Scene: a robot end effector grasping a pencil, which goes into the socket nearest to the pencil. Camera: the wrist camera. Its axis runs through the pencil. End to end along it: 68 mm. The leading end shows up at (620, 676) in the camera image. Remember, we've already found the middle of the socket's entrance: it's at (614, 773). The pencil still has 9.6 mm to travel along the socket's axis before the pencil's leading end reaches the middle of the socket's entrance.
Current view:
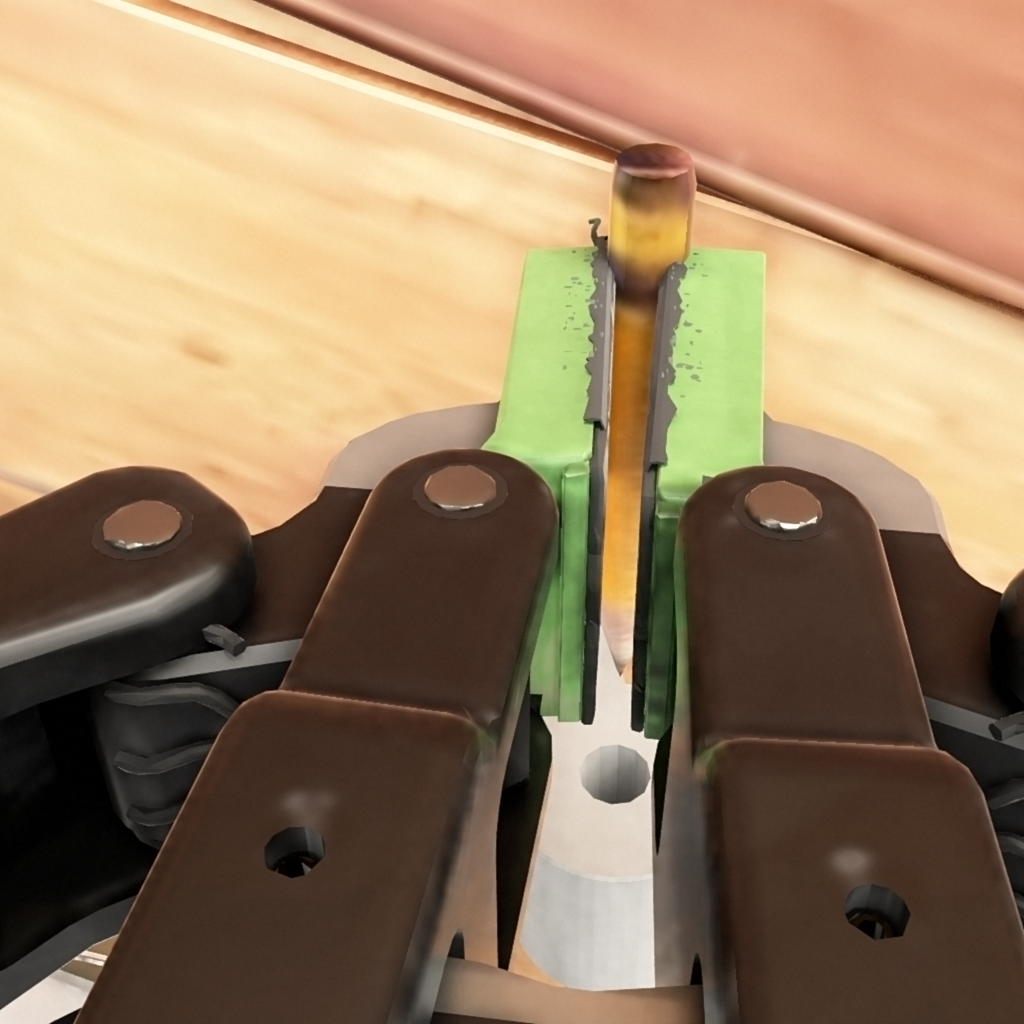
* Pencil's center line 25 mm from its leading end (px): (629, 529)
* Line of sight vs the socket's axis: 34 degrees
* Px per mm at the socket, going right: 8.2
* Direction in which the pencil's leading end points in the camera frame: [0.02, 0.73, 0.69]
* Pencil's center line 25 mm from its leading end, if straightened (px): (625, 531)
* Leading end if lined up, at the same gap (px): (616, 727)
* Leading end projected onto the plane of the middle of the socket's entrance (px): (618, 724)
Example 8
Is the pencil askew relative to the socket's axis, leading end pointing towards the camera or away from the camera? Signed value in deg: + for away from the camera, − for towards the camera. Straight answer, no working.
-1
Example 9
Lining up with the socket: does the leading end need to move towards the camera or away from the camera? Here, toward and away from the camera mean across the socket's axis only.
Towards
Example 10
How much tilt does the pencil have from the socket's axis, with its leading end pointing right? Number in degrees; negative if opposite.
-1
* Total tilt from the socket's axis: 1 degree
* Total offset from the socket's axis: 7.4 mm
